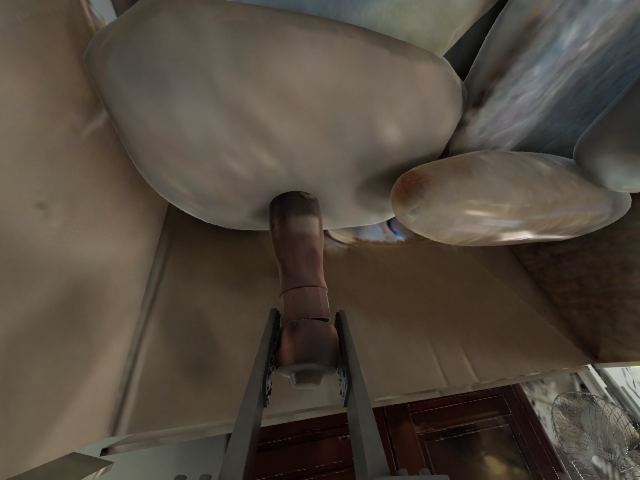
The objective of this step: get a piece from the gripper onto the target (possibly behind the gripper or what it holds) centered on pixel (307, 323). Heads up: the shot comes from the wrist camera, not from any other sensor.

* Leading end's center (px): (307, 332)
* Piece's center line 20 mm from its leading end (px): (306, 365)
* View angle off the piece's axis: 67.7°
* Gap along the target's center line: 5.9 mm
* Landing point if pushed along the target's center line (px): (306, 323)
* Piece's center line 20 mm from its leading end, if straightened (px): (311, 366)

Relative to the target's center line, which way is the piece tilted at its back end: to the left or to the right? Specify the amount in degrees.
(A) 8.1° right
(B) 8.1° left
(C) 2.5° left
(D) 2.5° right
B

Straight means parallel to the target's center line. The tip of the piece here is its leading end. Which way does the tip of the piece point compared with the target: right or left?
Right

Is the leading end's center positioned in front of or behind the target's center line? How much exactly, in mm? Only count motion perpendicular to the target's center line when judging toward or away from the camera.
Unclear from this view: probably between 6.0 mm in front and 9.0 mm behind. A closer look or another angle would help.

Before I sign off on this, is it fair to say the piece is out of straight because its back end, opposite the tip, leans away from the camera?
No

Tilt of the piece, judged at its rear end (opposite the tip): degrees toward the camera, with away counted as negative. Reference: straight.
13.4°
